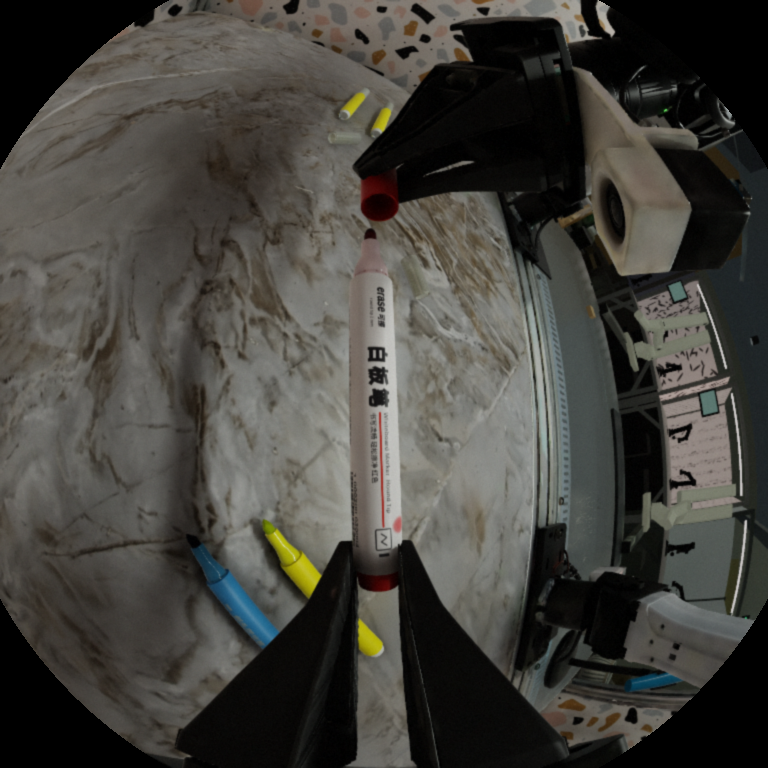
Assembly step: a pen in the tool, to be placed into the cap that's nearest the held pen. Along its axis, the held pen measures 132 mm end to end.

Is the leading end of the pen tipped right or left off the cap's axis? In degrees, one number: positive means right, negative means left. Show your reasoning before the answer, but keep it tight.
Leading end at [370, 229]
50 mm back along its center line: [371, 343]
If it were straight, that would be at [371, 331]
The difference has a component of 0.8 px left
At about 3.09 px/mm, that's 0.8 / 3.09 = 0.3 mm
Its tail end leans asin(0.3 / 50) = 0° that way
Final answer: 0
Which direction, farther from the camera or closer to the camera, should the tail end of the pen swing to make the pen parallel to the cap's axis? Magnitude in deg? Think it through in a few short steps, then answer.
If it were straight, the pen would be seen about 39° from end-on
It's seen about 49° from end-on
Its tail end leans 49 - 39 = 10° farther from the camera, so its leading end points closer to the camera
Final answer: 10° closer
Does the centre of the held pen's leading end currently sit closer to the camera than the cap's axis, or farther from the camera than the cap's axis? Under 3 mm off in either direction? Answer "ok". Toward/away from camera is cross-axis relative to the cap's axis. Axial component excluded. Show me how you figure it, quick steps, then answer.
Leading end at [370, 229], cap at [379, 207]
Gap along the axis ≈ 7.4 mm
Pushed straight in, it lands at [370, 218]
Its miss has a component of 10.8 px farther from the camera
Scale that way ≈ 1.86 px/mm
Offset = 10.8 / 1.86 = 5.8 mm
Final answer: Farther
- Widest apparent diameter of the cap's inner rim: 33 px
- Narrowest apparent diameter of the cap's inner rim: 25 px
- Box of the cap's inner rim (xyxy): [363, 194, 396, 219]
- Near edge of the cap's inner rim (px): [379, 194]
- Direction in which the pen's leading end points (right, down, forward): [-0.03, -0.98, 0.20]
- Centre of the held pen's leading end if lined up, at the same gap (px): [380, 217]
